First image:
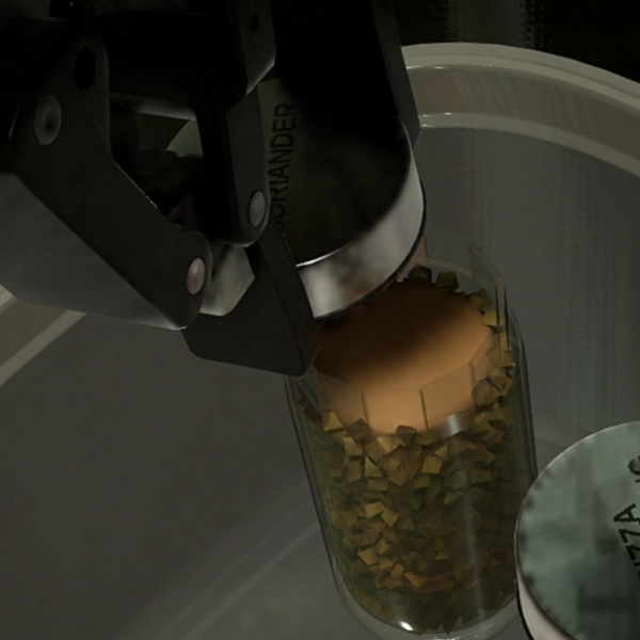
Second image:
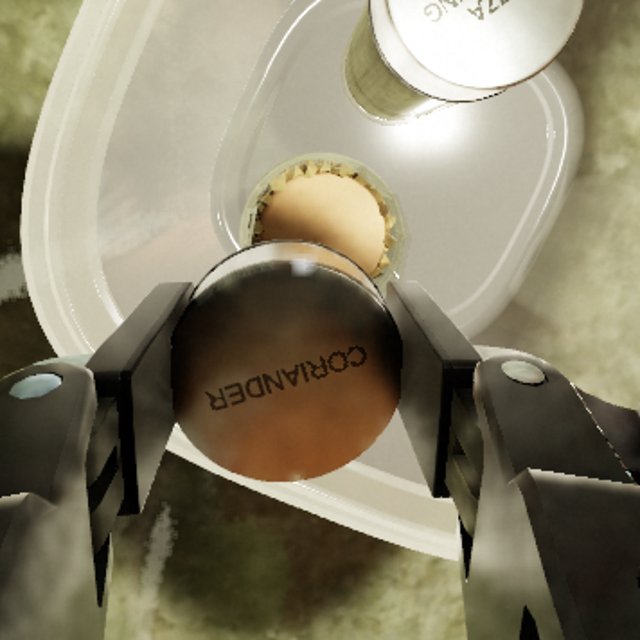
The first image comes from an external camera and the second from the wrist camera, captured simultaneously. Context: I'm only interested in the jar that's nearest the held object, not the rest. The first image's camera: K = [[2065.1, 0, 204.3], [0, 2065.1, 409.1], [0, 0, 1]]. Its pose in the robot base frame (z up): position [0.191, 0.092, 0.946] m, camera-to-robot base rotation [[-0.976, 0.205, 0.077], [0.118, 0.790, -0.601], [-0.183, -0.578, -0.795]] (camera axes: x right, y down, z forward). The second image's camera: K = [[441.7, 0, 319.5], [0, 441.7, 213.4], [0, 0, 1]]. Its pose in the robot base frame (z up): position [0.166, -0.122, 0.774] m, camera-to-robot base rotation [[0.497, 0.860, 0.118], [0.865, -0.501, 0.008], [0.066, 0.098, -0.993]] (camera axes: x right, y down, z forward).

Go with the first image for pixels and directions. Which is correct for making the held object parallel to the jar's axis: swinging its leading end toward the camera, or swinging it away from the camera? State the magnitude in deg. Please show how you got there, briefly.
If it were straight, the held object would be seen about 42° from end-on
It's seen about 43° from end-on
Its rear end leans 43 - 42 = 1° away from the camera, so its leading end points toward the camera
Answer: Away, 1°
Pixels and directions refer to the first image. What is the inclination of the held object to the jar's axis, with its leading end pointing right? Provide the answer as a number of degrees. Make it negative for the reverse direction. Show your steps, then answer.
Leading end at (297, 226)
10 mm back along its center line: (285, 187)
If it were straight, that would be at (288, 187)
The difference has a component of 2.8 px left
At about 6.04 px/mm, that's 2.8 / 6.04 = 0.5 mm
Its rear end leans asin(0.5 / 10) = 3° that way, so its leading end points right
Answer: 3
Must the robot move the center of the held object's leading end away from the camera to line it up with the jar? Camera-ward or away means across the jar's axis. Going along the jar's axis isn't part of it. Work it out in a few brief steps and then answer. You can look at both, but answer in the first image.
Leading end at (297, 226), jar at (393, 306)
Gap along the axis ≈ 4.7 mm
Pushed straight on, it lands at (301, 244)
Its miss has a component of 79.5 px away from the camera
Scale that way ≈ 4.55 px/mm
Offset = 79.5 / 4.55 = 17.5 mm
Answer: No
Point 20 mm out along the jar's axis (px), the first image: (379, 227)
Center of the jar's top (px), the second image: (326, 244)
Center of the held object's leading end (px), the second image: (287, 341)
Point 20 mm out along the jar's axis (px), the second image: (335, 263)
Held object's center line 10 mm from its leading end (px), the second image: (286, 364)
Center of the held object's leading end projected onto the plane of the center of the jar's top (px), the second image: (287, 333)
